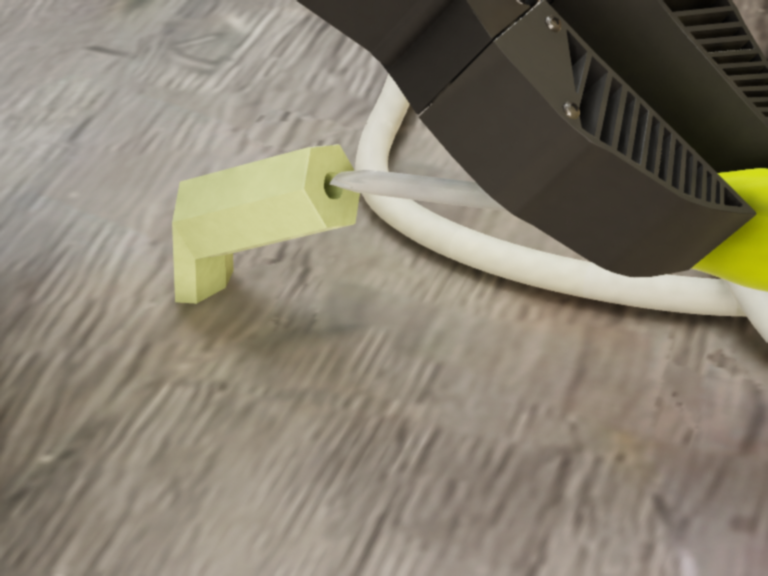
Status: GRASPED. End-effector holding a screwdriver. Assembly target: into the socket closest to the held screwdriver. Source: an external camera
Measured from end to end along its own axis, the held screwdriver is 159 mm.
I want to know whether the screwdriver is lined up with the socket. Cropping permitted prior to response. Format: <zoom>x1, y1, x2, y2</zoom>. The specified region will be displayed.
<zoom>260, 80, 410, 230</zoom>
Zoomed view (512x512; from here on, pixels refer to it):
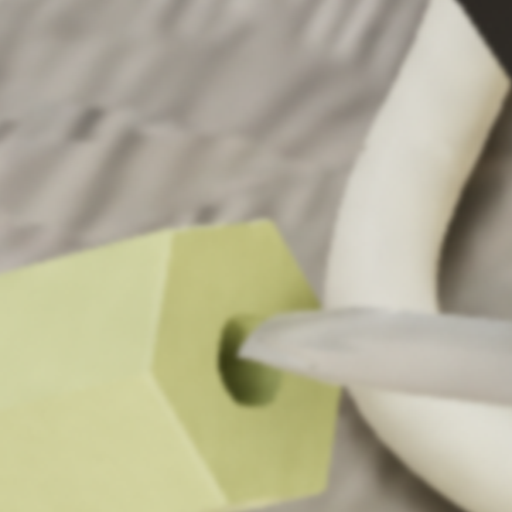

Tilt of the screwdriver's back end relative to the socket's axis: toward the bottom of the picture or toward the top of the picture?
down

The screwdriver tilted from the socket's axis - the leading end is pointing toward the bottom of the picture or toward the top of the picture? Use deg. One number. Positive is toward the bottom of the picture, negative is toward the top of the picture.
-18

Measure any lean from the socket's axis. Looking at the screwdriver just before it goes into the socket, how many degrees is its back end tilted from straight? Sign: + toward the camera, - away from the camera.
-5°

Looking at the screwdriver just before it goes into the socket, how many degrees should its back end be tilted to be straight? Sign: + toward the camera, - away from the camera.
+5°
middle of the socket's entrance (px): (250, 360)
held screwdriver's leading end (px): (256, 334)
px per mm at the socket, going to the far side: 9.1
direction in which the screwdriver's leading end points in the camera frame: [-0.86, -0.12, 0.50]
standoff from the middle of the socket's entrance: 1.2 mm
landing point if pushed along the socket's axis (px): (243, 337)
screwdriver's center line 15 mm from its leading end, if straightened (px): (428, 290)
